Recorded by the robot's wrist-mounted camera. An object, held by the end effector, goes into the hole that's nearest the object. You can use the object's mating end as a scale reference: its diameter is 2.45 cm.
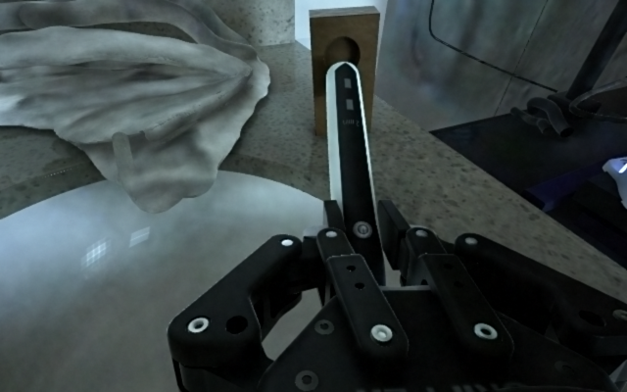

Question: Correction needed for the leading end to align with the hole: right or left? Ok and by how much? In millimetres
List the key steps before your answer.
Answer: Leading end at (342, 74), hole at (342, 56)
Gap along the axis ≈ 19.2 mm
Pushed straight in, it lands at (339, 64)
Its miss has a component of 4.3 px left
Scale that way ≈ 1.34 px/mm
Offset = 4.3 / 1.34 = 3.2 mm
Final answer: 3.2 mm right

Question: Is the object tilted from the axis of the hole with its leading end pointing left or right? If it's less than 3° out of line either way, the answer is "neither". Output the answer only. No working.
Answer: Right

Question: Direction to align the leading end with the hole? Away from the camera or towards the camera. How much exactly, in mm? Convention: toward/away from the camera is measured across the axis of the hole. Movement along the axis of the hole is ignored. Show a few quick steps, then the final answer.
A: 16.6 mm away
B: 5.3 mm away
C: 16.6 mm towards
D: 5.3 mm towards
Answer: Leading end at (342, 74), hole at (342, 56)
Gap along the axis ≈ 19.2 mm
Pushed straight in, it lands at (339, 64)
Its miss has a component of 7.0 px away from the camera
Scale that way ≈ 1.33 px/mm
Offset = 7.0 / 1.33 = 5.3 mm
Final answer: D

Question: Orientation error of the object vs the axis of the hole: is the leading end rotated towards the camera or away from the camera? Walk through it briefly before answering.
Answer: Leading end at (342, 74)
50 mm back along its center line: (347, 128)
If it were straight, that would be at (350, 105)
The difference has a component of 23.7 px away from the camera
At about 1.43 px/mm, that's 23.7 / 1.43 = 16.6 mm
Its back end leans asin(16.6 / 50) = 19° that way, so its leading end points towards the camera
Final answer: Towards
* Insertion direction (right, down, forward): [-0.03, -0.67, 0.74]
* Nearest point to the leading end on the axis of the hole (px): (344, 65)
